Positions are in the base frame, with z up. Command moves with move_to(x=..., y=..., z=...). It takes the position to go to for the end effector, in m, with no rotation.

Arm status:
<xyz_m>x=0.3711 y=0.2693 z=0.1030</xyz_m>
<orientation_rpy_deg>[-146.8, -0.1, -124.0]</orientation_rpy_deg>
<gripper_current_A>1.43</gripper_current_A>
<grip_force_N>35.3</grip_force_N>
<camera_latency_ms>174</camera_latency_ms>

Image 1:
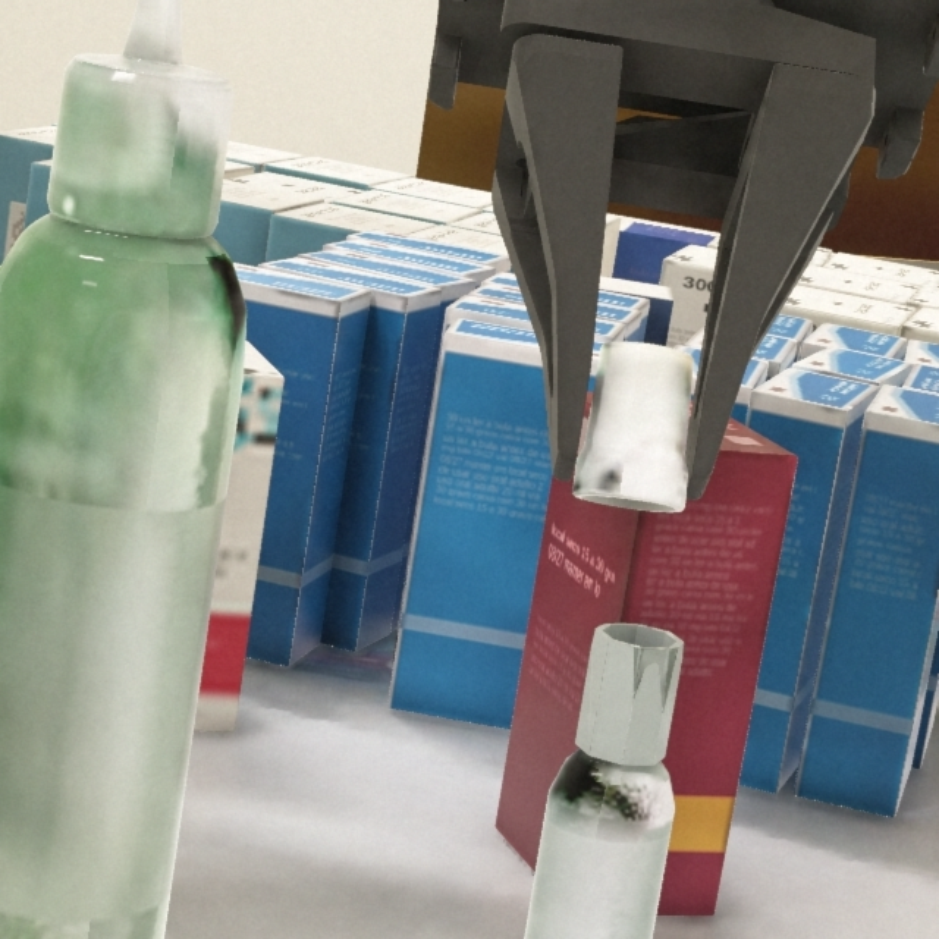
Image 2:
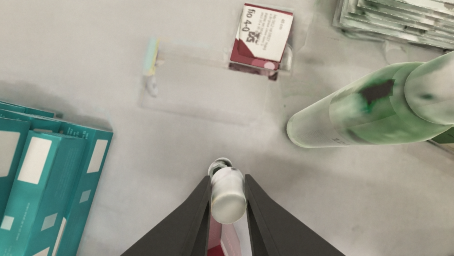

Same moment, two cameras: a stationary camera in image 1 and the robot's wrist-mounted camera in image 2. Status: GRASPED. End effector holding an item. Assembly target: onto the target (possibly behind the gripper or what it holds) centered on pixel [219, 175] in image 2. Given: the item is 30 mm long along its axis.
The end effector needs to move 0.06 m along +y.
move_to(x=0.3711, y=0.3293, z=0.1030)
